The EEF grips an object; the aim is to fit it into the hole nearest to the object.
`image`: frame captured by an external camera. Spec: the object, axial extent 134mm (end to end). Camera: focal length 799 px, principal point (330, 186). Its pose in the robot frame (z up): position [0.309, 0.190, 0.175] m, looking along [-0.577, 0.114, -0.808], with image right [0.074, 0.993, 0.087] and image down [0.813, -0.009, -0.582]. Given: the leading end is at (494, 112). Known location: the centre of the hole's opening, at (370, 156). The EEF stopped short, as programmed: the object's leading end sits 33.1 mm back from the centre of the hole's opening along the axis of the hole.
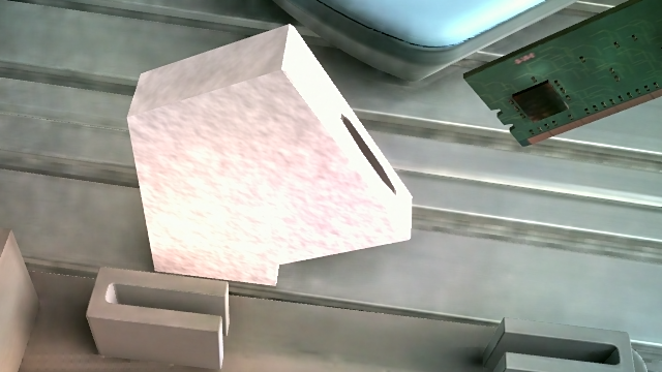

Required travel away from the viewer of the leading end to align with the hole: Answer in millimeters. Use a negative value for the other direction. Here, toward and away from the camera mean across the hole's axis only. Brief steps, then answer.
Leading end at (494, 112), hole at (370, 156)
Gap along the axis ≈ 33.1 mm
Pushed straight in, it lands at (374, 142)
Its miss has a component of 7.1 px away from the viewer
Scale that way ≈ 1.35 px/mm
Offset = 7.1 / 1.35 = 5.3 mm
So: -5.3

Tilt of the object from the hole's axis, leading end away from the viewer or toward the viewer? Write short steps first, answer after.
If it were straight, the object would be seen about 78° from end-on
It's seen about 71° from end-on
Its back end leans 78 - 71 = 7° toward the viewer, so its leading end points away from the viewer
So: away

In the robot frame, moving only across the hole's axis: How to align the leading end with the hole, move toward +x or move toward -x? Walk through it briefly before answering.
Move toward the bottom of the picture ≈ 3.4 mm, along [0.79, 0.23, -0.57]
Move away from the viewer ≈ -5.3 mm, along [-0.60, 0.50, -0.63]
x: 3.4 × 0.79 + -5.3 × -0.6 = 5.9 mm
So: +x

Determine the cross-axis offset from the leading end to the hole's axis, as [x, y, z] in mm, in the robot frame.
[5.8, -1.8, 1.4]

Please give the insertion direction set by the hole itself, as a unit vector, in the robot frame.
[-0.14, -0.84, -0.53]

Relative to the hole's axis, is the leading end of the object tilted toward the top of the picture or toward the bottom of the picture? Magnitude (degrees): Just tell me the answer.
down, 8°

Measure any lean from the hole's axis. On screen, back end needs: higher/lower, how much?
Lower, 8°

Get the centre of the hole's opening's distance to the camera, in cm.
20.9 cm

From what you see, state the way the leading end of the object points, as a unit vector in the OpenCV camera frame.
[-0.79, 0.31, 0.53]

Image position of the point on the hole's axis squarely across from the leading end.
(493, 126)

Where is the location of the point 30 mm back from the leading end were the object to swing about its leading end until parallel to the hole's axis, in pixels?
(618, 81)
